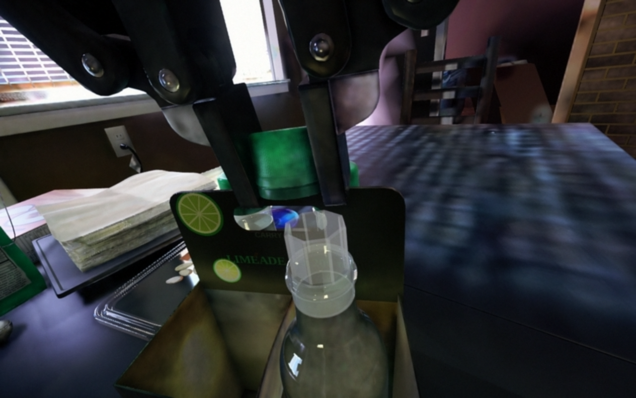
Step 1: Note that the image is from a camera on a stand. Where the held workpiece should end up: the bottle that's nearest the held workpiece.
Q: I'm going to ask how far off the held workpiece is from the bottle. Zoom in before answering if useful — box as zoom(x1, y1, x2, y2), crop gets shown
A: zoom(210, 80, 390, 260)
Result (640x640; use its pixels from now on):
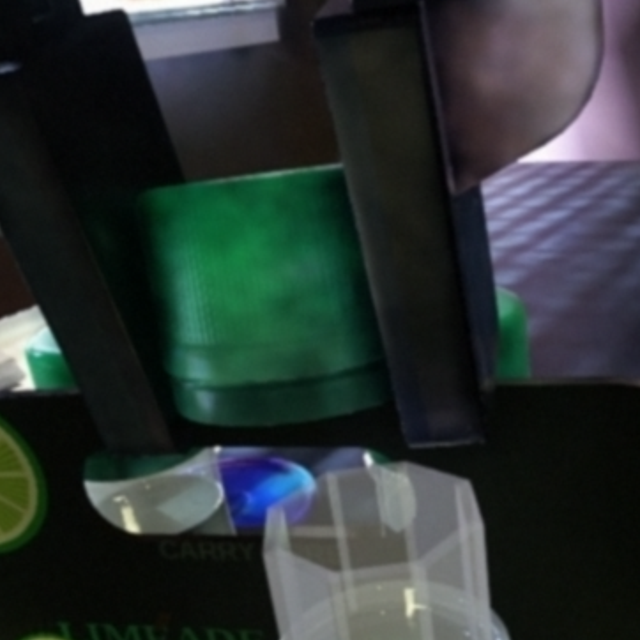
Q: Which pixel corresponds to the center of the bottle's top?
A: [369, 514]
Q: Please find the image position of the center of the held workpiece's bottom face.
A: [303, 386]
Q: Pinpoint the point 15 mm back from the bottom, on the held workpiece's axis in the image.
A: [280, 235]
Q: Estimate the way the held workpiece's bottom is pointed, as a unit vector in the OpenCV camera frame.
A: [0.12, 0.95, 0.30]
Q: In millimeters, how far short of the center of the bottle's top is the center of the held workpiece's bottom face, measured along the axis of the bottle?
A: 8.7 mm
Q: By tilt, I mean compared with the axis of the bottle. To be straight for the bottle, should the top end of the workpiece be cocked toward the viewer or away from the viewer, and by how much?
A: Toward the viewer, 8°
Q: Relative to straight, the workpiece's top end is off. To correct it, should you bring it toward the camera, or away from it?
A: toward
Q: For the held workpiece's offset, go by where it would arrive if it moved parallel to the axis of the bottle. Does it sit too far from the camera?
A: Yes.
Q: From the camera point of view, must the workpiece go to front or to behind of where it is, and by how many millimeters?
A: To front, 12.2 mm
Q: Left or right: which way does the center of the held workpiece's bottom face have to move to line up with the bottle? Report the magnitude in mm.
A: Right, 4.4 mm
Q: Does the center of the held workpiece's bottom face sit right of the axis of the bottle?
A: No
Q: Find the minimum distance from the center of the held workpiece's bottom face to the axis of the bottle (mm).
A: 13.0 mm
